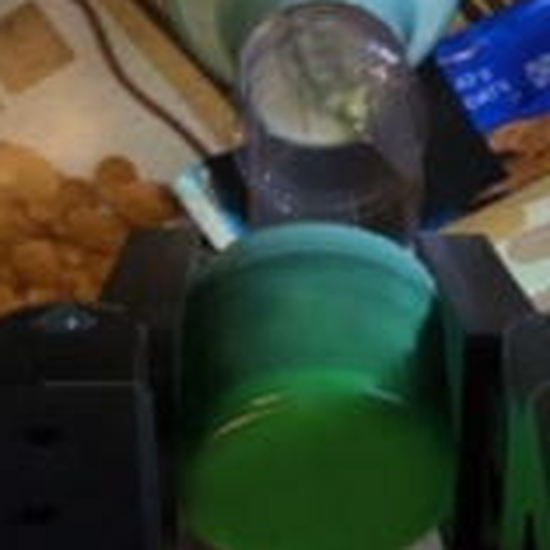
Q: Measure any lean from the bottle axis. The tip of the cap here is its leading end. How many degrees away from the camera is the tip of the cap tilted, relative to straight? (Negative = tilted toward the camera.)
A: -3°

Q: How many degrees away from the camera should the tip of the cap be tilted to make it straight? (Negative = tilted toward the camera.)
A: 3°

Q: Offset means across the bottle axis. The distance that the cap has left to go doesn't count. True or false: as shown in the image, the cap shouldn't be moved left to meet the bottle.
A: True

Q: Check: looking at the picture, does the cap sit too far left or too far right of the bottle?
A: Too far left

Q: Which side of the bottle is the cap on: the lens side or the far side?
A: the lens side

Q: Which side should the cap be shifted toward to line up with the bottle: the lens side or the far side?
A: the far side

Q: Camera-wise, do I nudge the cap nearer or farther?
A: farther
